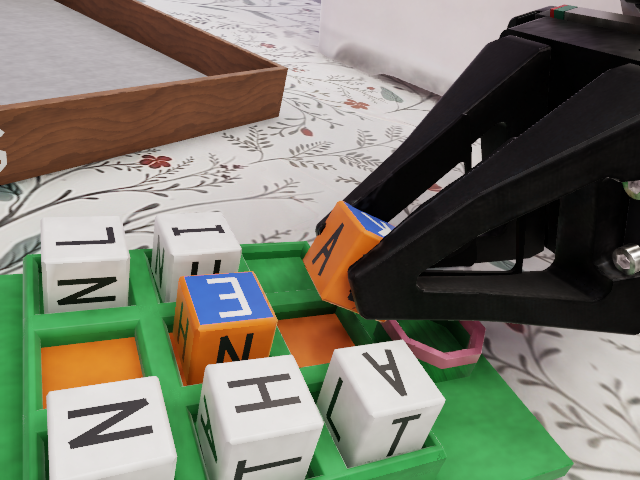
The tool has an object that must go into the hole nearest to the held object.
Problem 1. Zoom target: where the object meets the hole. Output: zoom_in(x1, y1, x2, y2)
zoom_in(190, 190, 470, 470)
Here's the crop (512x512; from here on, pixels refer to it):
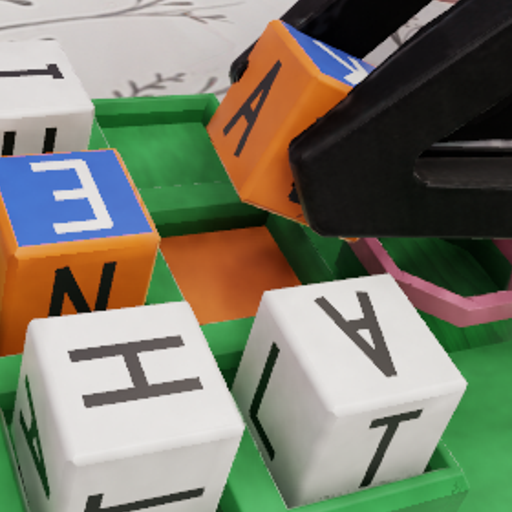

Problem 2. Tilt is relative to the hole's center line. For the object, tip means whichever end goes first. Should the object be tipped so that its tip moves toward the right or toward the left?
Its tip should move toward the right.

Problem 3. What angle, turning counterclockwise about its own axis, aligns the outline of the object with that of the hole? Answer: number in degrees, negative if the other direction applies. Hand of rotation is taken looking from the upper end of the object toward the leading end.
12

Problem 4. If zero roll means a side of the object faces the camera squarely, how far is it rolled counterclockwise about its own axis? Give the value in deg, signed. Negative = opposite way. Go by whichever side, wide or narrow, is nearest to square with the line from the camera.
32

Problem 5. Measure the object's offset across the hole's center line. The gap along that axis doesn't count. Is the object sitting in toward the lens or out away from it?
in

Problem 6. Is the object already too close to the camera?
Yes

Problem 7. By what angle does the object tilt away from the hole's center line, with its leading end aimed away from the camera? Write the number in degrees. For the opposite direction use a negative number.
-17

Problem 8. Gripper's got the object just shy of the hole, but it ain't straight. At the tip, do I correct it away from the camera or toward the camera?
Away

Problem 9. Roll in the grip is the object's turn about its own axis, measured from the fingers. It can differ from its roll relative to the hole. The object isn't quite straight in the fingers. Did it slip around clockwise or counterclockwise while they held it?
It slipped around clockwise, 6 degrees.

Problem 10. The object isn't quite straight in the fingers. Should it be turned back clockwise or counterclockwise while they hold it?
It should be turned back counterclockwise, 6 degrees.

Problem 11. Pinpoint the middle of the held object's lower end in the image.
(276, 187)

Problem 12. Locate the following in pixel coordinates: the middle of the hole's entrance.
(239, 255)

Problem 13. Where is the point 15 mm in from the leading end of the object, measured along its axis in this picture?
(332, 99)

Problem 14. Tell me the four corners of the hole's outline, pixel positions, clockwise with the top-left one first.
(143, 212), (275, 199), (340, 300), (197, 323)

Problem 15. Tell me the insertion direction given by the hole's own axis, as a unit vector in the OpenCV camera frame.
[-0.22, 0.82, 0.52]

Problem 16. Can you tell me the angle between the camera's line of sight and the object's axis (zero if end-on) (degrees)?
71 degrees

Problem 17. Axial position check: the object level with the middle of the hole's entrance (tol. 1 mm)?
No

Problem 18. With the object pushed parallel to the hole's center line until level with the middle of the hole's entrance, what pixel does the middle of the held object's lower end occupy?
(250, 272)
